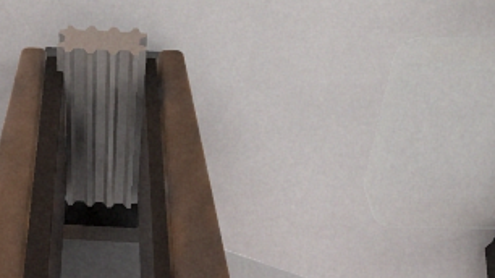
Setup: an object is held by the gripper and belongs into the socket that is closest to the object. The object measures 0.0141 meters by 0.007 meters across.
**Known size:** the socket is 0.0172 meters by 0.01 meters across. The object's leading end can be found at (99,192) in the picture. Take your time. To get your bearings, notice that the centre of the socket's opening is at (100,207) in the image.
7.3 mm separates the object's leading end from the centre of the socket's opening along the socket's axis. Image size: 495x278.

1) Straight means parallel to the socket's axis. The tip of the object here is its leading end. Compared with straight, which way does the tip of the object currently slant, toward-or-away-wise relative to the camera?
Away from the camera
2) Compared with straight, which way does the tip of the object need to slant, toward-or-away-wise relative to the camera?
Toward the camera
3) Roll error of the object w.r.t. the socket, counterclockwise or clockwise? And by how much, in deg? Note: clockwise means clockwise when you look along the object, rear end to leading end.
1 degree counterclockwise
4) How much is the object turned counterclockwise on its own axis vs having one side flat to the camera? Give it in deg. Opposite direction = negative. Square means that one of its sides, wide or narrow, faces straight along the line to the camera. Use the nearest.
-3
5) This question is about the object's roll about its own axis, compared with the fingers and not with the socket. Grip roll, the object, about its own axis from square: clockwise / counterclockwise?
clockwise
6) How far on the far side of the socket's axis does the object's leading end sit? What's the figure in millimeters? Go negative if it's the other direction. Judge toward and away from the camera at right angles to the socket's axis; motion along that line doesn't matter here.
-3.4
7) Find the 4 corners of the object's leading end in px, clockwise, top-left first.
(63,176), (138,180), (137,208), (60,204)
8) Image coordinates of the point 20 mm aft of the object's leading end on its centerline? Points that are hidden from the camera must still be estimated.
(101,113)
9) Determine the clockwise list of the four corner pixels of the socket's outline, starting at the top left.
(59,187), (145,192), (143,228), (53,223)
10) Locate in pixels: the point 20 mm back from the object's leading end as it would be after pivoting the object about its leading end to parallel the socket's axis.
(99,108)
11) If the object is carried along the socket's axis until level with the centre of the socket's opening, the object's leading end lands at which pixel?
(100,220)
